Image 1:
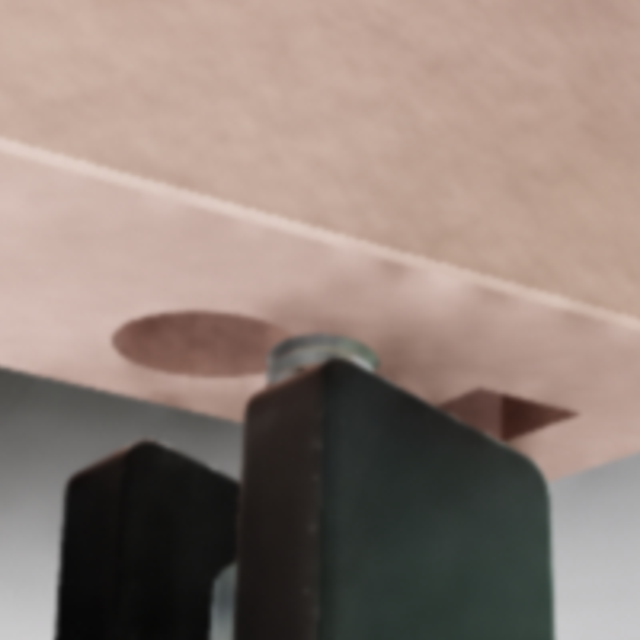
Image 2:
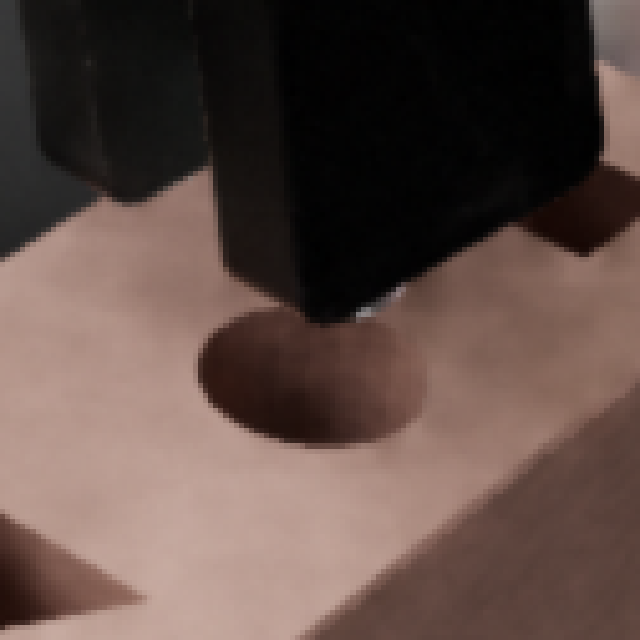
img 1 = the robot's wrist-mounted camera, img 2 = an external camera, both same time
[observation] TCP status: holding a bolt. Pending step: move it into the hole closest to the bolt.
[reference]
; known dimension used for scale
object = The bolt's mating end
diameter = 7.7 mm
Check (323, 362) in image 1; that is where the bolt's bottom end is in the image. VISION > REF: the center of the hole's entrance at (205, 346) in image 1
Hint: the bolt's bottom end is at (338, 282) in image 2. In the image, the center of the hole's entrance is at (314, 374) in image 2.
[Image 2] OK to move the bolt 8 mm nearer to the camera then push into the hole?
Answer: Not yet. Tilt the bolt's tail end 10° to the right, pivoting on its leading end. Then make that move, and push it straight in.
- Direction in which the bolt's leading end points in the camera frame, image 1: [0.11, -0.90, 0.43]
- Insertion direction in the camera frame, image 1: [0.08, -0.96, 0.28]
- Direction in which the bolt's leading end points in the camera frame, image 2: [0.15, 0.79, 0.59]
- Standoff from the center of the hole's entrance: 1 mm
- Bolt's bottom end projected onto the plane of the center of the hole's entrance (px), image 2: (336, 292)
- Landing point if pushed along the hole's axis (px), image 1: (323, 352)
